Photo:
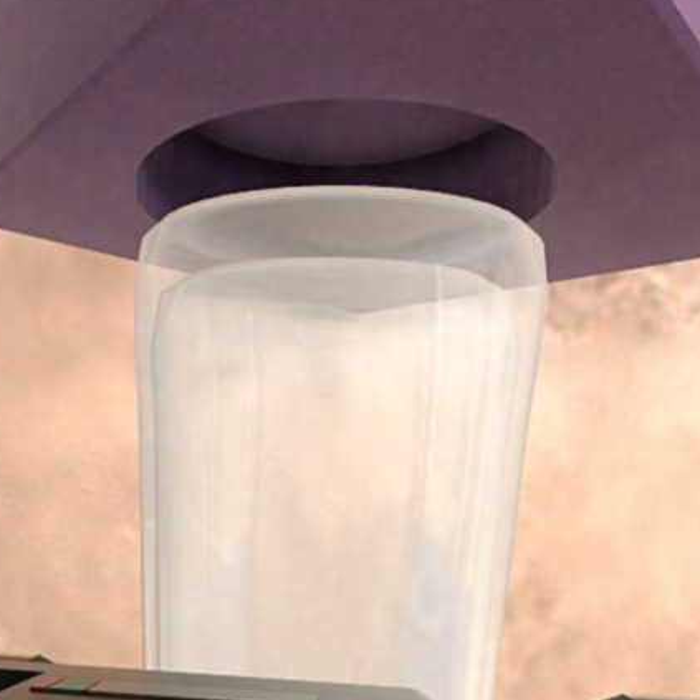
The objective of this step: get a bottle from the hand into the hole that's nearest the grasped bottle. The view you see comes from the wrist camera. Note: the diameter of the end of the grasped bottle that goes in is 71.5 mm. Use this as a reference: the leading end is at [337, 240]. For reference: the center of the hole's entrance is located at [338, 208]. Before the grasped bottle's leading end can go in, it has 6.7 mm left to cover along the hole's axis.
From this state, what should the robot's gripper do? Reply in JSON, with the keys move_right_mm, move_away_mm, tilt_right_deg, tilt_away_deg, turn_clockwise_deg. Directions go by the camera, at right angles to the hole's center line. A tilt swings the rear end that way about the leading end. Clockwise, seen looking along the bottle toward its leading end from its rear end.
{"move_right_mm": -0.1, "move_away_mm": 3.5, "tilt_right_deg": 1, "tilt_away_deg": -5, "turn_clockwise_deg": 0}
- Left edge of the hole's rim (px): [142, 208]
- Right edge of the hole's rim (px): [545, 207]
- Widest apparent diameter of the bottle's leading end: 383 px
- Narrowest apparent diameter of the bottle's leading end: 93 px
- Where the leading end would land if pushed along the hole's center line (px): [339, 200]
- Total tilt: 5°
